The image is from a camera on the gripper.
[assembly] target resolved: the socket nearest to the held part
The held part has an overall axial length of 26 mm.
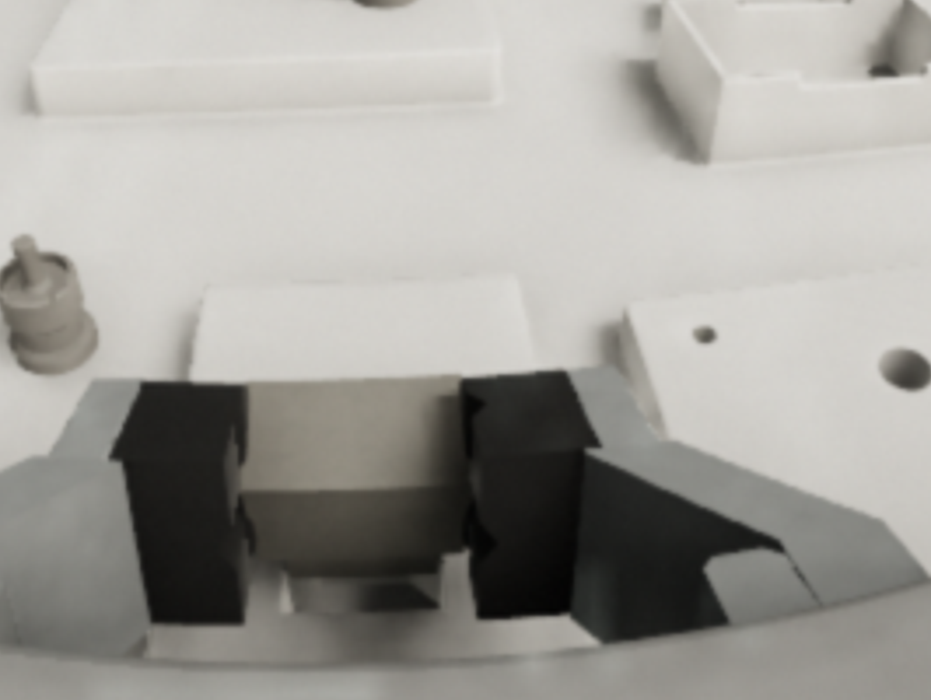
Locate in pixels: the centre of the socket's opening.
(362, 575)

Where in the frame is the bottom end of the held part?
(362, 546)

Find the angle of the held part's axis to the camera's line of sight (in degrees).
25

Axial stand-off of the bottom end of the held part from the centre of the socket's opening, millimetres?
4.4 mm

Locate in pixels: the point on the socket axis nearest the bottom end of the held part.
(361, 557)

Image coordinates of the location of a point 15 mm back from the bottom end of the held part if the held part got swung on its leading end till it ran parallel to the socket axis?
(356, 470)

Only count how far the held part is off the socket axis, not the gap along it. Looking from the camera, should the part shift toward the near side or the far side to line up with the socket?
Near side

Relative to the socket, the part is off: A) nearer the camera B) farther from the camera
B

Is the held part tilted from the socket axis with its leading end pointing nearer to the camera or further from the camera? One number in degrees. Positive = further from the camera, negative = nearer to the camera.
8

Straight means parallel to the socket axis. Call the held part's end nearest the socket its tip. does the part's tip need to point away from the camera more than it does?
no

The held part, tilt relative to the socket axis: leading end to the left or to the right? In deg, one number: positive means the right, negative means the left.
0
